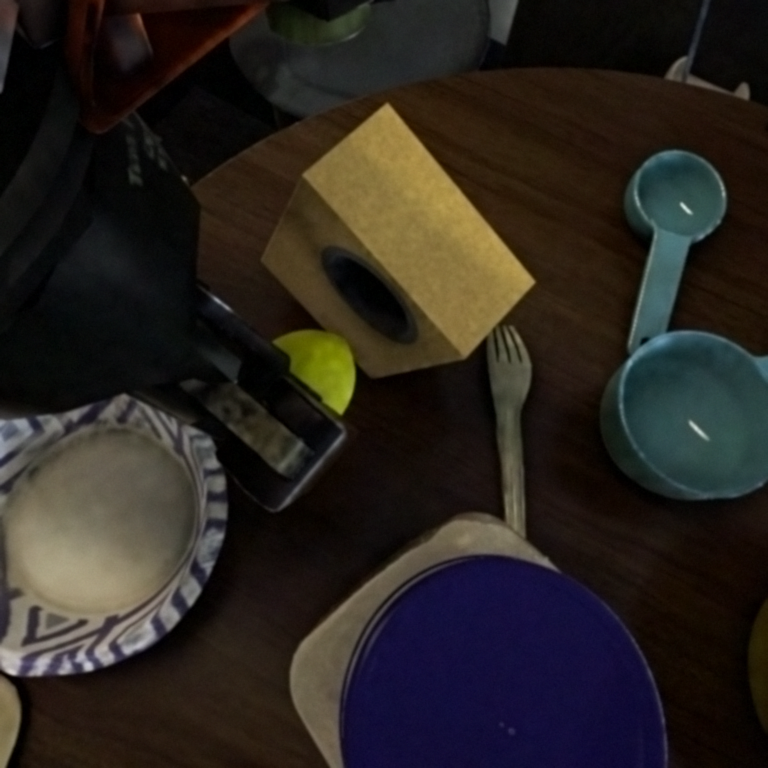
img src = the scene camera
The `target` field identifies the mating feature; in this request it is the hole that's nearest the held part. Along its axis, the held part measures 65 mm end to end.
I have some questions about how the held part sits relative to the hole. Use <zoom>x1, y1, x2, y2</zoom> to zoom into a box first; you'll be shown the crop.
<zoom>280, 210, 460, 390</zoom>
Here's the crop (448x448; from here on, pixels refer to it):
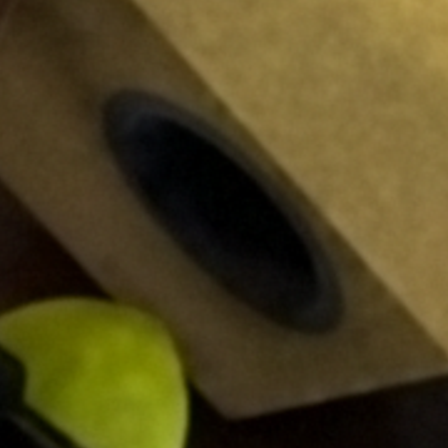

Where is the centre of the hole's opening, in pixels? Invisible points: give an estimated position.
(219, 217)

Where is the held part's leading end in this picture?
(159, 323)

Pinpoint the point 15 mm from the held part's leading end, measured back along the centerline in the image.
(103, 380)

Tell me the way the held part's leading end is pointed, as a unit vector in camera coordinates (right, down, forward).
[0.66, -0.71, 0.26]

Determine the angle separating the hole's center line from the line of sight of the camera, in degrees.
69

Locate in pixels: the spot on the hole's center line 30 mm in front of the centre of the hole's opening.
(106, 327)

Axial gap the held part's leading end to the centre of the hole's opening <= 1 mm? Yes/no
no

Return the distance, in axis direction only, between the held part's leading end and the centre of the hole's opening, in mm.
20.8

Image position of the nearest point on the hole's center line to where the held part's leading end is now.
(141, 292)

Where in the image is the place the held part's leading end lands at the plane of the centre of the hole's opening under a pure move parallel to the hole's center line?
(235, 249)

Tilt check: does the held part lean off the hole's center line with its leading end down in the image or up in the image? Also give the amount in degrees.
1 degree up

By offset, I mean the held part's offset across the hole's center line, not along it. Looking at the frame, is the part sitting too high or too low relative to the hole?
Too low

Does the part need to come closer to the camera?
Yes.
